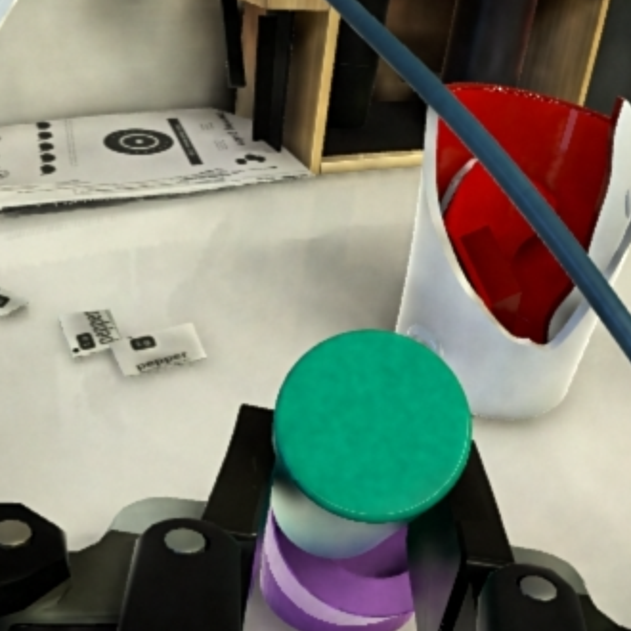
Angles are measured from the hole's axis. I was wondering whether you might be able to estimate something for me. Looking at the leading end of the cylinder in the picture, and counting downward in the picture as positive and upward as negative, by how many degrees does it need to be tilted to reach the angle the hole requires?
+3°
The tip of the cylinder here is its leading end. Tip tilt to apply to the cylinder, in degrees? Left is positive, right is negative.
+2°
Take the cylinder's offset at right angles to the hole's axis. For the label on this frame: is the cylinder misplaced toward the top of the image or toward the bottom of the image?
Top
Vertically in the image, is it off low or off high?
High
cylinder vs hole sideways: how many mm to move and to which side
9.7 mm, right
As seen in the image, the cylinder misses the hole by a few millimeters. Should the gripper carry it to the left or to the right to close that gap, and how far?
To the right, 9.7 mm
